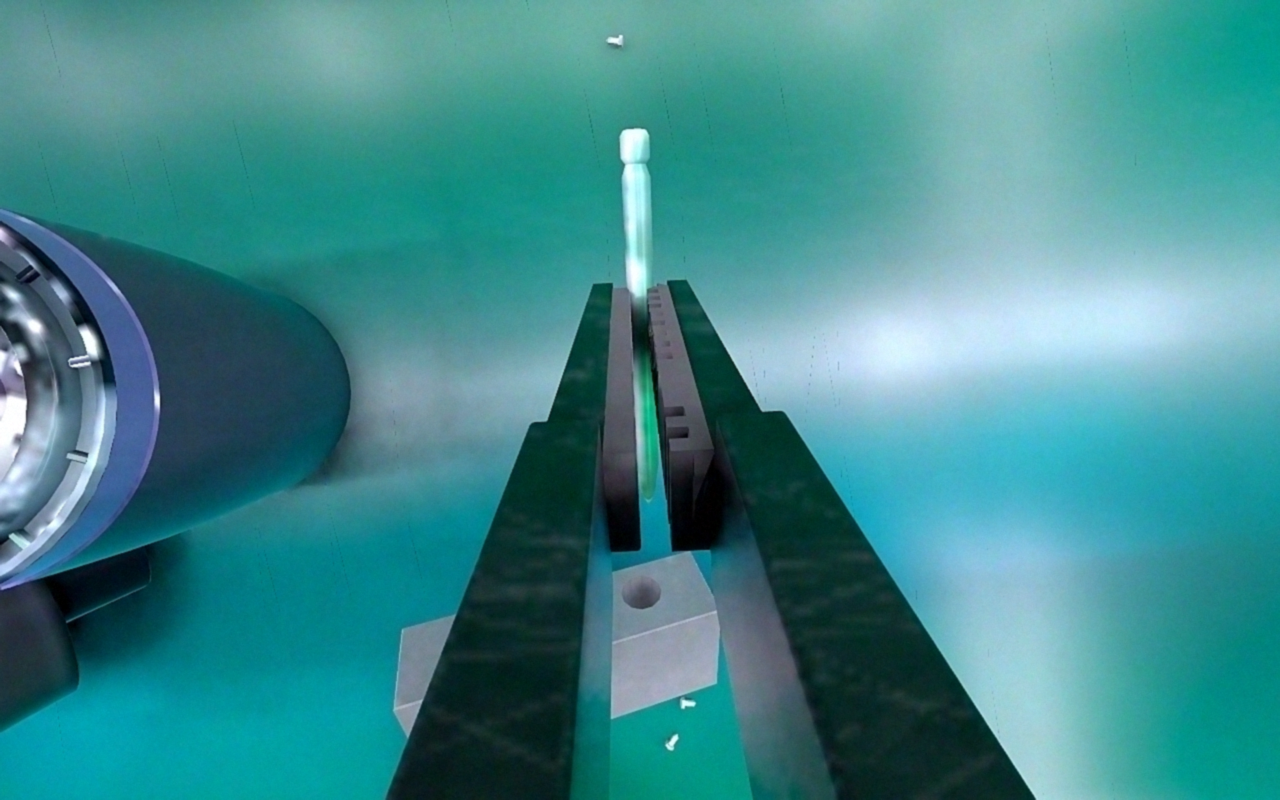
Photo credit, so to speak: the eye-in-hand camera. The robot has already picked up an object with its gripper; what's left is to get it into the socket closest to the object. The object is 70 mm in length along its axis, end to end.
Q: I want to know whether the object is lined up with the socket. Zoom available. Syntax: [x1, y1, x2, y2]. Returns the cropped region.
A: [460, 320, 830, 690]
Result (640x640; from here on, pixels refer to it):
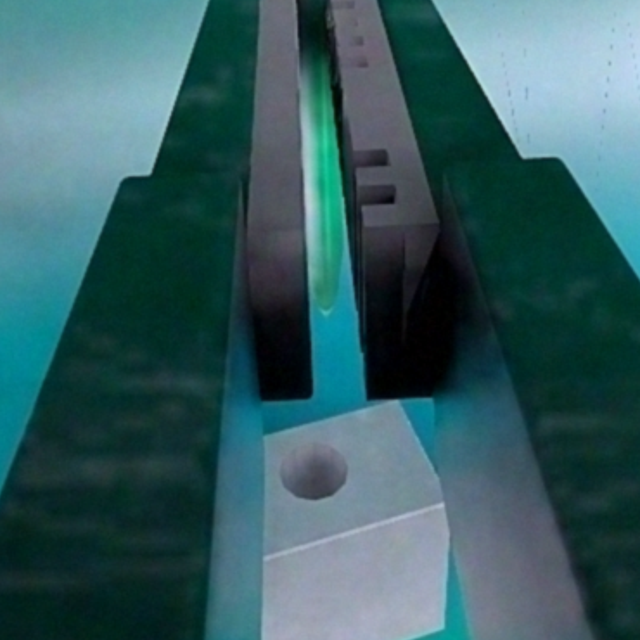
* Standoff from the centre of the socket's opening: 28.2 mm
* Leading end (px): [326, 319]
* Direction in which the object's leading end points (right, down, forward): [0.04, 0.94, 0.35]

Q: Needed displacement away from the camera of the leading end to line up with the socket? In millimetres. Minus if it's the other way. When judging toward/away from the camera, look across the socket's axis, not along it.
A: 0.7

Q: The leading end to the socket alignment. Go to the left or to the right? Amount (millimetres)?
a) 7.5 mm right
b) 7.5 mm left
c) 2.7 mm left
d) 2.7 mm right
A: c

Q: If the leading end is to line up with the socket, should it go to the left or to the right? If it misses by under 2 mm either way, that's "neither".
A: Left
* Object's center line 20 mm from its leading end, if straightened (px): [320, 181]

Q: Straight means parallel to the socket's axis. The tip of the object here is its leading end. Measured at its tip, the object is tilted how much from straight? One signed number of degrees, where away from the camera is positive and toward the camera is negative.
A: -10°

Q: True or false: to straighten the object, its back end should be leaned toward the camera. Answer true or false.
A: true
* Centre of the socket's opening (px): [313, 470]
